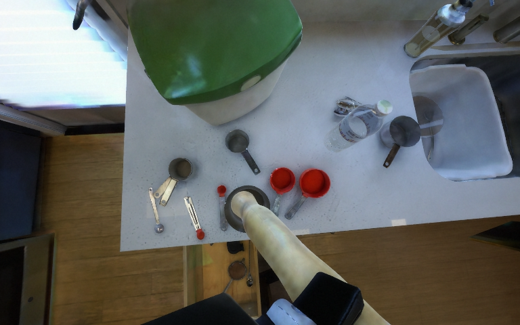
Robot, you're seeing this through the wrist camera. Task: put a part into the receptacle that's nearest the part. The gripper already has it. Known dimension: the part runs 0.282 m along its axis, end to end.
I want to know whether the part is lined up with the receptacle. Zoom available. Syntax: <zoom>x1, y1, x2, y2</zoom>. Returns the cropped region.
<zoom>180, 140, 280, 240</zoom>
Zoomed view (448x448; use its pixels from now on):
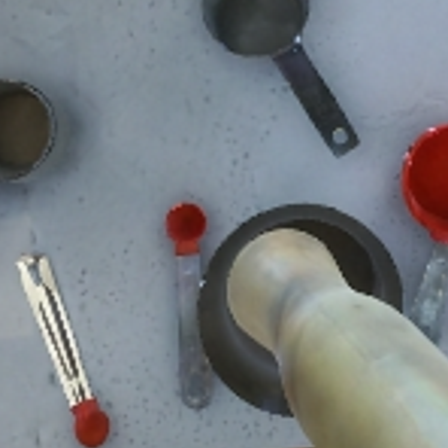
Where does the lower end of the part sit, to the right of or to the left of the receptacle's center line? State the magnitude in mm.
7.1 mm left
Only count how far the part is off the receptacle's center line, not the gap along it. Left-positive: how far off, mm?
7.1 mm
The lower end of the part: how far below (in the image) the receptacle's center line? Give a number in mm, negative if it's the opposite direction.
-9.6
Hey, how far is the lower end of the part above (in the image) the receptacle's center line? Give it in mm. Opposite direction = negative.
+9.6
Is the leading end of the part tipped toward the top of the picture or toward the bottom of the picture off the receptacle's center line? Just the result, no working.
up
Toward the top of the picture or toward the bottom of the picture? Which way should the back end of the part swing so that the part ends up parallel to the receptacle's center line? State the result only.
up
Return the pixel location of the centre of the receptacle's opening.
(301, 308)
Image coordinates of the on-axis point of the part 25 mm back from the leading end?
(297, 302)
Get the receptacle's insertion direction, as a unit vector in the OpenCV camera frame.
[-0.05, 0.15, 0.99]
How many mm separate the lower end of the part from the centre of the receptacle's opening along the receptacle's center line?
Hard to tell when looking along the axis: probably 1 to 34 mm. A side view would settle it.
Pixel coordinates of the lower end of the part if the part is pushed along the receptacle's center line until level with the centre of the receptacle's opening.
(283, 283)
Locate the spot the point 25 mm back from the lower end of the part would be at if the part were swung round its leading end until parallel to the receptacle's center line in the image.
(279, 290)
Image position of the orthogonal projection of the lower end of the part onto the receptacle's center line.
(301, 311)
